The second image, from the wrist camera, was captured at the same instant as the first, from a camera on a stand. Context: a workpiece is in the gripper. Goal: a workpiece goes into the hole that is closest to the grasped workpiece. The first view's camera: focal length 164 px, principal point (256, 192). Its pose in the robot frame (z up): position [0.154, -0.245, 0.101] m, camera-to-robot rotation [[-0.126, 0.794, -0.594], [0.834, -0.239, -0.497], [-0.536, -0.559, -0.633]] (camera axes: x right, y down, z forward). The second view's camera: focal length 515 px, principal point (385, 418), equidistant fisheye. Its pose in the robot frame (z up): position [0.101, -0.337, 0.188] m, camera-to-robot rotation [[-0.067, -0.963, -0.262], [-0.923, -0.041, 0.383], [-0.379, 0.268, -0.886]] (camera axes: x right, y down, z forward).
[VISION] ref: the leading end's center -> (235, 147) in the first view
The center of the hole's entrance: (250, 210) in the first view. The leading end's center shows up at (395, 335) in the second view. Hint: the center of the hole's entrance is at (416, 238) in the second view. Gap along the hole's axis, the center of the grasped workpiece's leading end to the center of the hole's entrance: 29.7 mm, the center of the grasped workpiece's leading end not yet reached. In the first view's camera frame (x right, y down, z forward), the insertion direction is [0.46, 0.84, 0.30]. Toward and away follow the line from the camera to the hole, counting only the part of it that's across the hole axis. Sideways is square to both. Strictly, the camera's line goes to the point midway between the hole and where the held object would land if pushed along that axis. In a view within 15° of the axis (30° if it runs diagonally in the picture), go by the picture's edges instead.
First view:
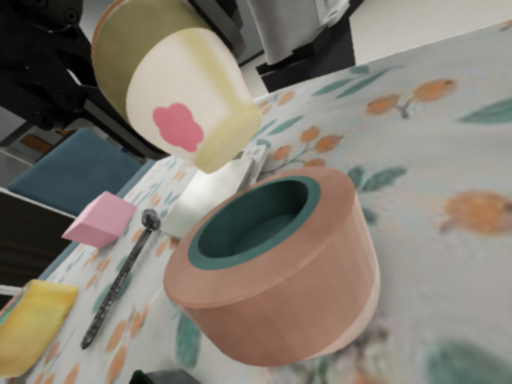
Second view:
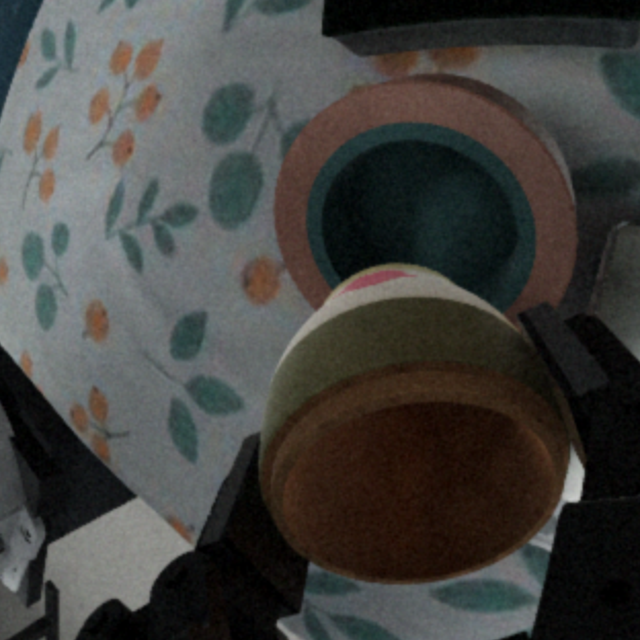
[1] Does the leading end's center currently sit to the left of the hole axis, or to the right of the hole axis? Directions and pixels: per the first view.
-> right

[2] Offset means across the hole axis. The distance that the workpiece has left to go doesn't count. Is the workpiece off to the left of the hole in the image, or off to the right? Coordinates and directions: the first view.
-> It's off to the right.

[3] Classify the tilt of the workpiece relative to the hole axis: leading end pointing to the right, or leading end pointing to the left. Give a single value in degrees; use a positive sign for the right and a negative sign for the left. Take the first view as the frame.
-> 15.1

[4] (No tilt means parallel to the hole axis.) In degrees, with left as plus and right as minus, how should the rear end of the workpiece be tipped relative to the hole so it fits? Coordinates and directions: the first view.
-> -15.1°

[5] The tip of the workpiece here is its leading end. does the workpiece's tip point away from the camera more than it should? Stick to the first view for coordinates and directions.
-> no

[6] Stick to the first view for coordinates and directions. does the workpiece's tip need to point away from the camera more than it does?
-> yes

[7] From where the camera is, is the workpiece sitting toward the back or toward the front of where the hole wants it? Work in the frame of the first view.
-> back

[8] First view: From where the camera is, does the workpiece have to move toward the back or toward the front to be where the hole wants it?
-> front
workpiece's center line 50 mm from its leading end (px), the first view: (162, 71)
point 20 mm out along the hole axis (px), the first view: (230, 175)
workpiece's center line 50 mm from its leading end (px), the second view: (417, 483)
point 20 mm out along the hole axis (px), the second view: (397, 267)
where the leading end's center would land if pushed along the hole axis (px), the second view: (422, 282)
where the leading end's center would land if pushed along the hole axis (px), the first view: (261, 195)

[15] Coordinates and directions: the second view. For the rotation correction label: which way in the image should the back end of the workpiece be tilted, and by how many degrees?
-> Left, 17.5°

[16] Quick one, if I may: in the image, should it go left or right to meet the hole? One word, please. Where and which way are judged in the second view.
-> left
